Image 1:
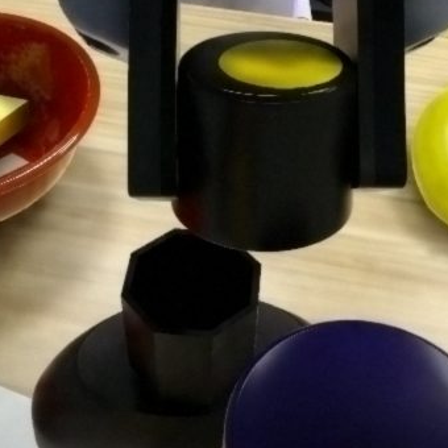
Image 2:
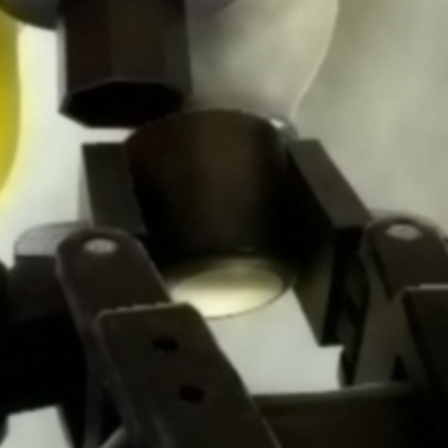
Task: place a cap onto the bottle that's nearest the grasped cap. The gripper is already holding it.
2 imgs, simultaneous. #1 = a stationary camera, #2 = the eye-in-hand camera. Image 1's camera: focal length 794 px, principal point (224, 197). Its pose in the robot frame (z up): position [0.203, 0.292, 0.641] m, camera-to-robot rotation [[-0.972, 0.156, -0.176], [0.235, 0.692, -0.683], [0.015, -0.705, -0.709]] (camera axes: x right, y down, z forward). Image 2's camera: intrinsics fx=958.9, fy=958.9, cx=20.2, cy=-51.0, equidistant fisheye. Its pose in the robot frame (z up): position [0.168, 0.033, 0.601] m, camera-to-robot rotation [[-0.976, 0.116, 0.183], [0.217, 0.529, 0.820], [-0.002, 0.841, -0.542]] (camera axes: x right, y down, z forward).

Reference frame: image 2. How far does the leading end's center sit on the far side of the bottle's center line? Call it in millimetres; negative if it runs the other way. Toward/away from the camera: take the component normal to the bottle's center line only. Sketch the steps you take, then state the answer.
Image 2: leading end at (199, 159), bottle at (125, 105)
Image 1: leading end at (261, 199), bottle at (192, 279)
Let g be the gap along the axis, d the offset away from image 2's camera, and s the offset to the right in image 2
s ≈ 13.2 mm
In image 2 it looks 10.6 mm out along the axis: 0.92 g + 0.4 d - 0.02 s = 10.6
In image 1 it looks 13.7 mm out along the axis: 0.63 g - 0.77 d + 0.1 s = 13.7
Solving: g = 13.9 mm, d = -4.7 mm
Answer: -4.7
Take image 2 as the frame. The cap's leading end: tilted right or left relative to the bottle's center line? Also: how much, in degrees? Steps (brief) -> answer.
Leading end at (199, 159)
20 mm back along its center line: (211, 256)
If it were straight, that would be at (207, 266)
The difference has a component of 3.8 px right
At about 5.82 px/mm, that's 3.8 / 5.82 = 0.7 mm
Its rear end leans asin(0.7 / 20) = 2° that way, so its leading end points left
Answer: Left, 2 degrees
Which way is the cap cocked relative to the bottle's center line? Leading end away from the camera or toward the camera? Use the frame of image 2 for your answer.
Away
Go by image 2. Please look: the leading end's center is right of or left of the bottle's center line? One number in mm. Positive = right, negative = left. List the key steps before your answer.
Leading end at (199, 159), bottle at (125, 105)
Gap along the axis ≈ 13.9 mm
Pushed straight on, it lands at (193, 89)
Its miss has a component of 69.3 px right
Scale that way ≈ 5.27 px/mm
Offset = 69.3 / 5.27 = 13.1 mm
Answer: 13.1
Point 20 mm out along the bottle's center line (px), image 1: (191, 202)
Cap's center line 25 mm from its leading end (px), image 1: (266, 67)
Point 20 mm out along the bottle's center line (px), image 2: (129, 204)
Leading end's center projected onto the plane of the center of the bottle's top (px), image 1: (257, 251)
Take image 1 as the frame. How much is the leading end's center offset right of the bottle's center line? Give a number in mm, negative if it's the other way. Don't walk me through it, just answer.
12.0
